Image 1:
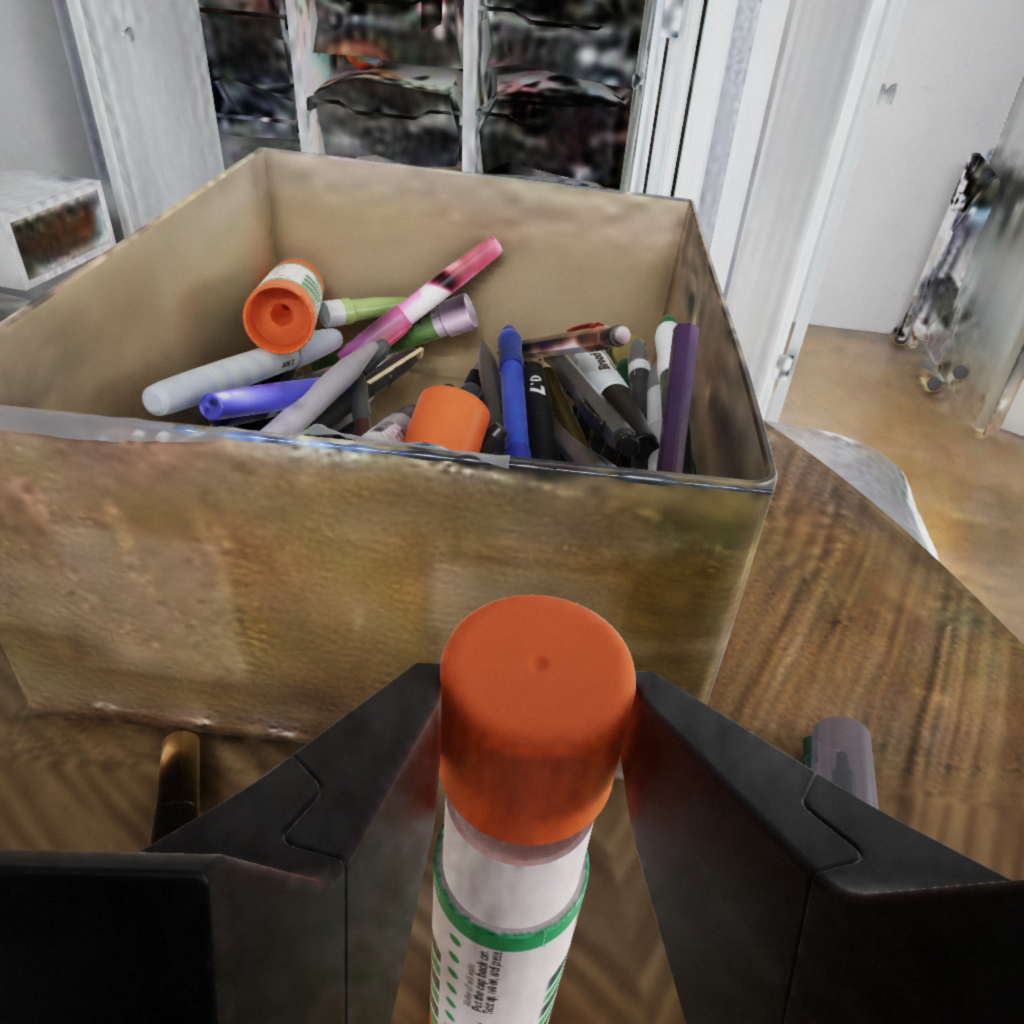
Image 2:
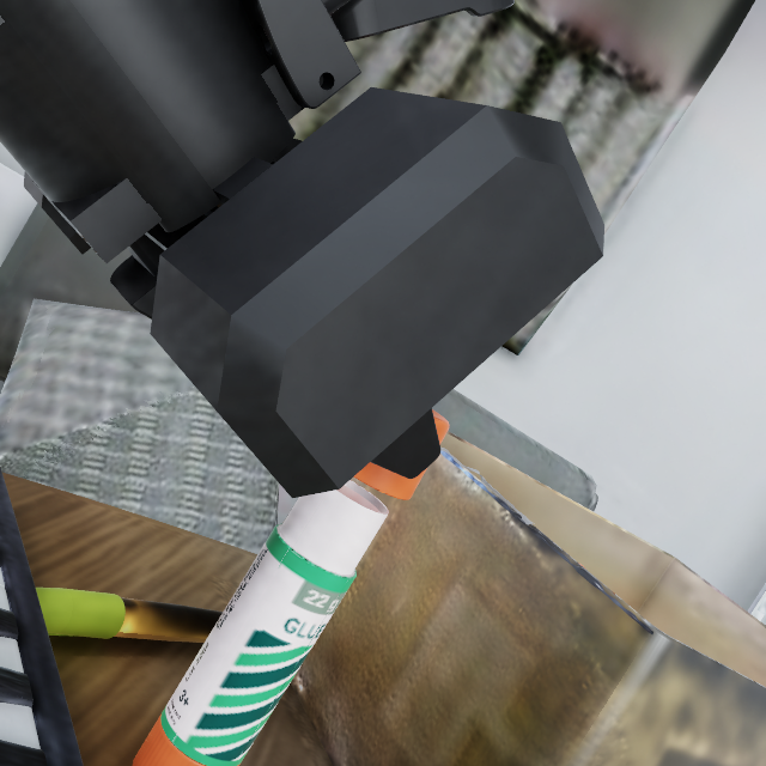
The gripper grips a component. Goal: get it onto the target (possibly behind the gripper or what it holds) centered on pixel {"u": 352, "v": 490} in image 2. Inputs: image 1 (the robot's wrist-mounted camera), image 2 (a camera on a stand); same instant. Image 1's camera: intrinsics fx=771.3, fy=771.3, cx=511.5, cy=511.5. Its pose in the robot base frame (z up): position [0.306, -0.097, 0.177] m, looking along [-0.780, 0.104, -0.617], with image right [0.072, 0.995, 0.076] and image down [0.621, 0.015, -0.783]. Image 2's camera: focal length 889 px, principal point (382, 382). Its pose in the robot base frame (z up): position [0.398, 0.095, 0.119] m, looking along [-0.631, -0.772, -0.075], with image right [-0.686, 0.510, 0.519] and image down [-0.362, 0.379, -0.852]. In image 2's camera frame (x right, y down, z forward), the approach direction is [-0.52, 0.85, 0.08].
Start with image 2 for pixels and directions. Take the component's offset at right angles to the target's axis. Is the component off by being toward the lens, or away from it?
Away from the lens, 1 mm.

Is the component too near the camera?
No

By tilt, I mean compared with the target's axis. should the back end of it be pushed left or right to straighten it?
right

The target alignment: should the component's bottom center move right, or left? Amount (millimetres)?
left, 1 mm

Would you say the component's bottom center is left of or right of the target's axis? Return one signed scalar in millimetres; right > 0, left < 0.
1
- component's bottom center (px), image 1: (526, 761)
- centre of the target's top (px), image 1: (521, 792)
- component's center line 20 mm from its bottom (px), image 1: (537, 676)
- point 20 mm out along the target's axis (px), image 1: (534, 709)
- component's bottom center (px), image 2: (368, 475)
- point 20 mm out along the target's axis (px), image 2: (391, 427)
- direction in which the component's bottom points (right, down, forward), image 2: [-0.48, 0.87, 0.08]
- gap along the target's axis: 6 mm
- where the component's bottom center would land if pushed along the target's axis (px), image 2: (357, 492)
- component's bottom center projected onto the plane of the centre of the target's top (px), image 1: (523, 782)
